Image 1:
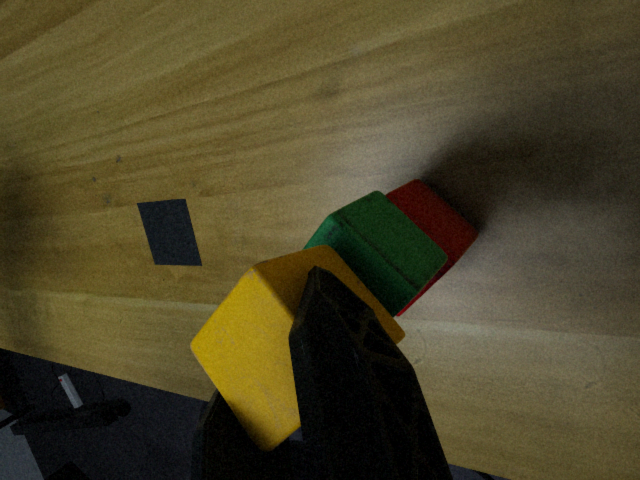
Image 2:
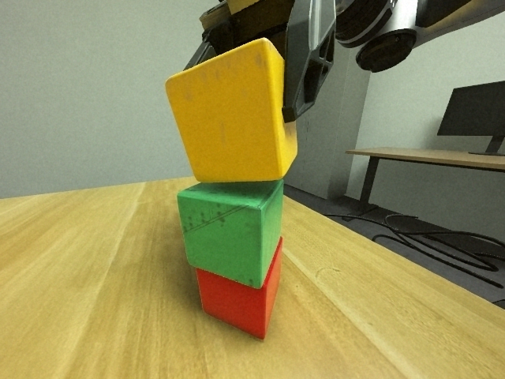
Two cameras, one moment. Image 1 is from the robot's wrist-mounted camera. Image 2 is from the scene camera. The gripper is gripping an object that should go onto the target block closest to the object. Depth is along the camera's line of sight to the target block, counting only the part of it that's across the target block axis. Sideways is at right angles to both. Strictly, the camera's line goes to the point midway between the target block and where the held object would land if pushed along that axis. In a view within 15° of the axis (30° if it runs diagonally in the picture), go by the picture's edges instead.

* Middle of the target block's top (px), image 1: [338, 290]
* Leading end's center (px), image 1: [331, 321]
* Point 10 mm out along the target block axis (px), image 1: [323, 301]
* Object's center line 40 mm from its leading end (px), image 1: [257, 363]
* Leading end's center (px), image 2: [252, 167]
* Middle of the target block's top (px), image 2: [236, 184]
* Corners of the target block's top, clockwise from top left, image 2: [173, 192], [223, 172], [284, 177], [262, 207]
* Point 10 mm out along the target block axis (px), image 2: [235, 164]
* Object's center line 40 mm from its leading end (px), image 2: [234, 73]
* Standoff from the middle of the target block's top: 7 mm
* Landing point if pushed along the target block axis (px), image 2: [252, 182]
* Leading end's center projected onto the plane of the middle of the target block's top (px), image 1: [342, 312]
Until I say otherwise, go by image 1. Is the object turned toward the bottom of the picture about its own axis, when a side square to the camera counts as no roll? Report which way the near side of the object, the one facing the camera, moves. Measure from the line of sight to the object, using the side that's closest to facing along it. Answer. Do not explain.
No
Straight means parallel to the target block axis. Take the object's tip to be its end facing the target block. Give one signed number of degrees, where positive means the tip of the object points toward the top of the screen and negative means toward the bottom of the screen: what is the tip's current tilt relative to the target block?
-7
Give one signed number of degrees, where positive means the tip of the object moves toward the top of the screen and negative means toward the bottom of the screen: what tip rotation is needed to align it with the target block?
7
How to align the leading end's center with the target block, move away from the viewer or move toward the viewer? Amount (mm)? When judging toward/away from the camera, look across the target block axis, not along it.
Toward, 5 mm
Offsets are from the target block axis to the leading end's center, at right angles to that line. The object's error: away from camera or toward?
Away from the camera.
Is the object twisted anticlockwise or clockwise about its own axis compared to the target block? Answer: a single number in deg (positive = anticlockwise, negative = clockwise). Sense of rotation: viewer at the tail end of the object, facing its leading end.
-1
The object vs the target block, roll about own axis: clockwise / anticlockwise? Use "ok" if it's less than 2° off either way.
ok
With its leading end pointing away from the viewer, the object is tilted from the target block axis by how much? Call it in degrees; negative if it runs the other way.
7
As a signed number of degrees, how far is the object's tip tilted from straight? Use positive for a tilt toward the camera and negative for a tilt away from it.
-7°
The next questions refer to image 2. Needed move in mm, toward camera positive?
3 mm
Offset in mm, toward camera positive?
-3 mm
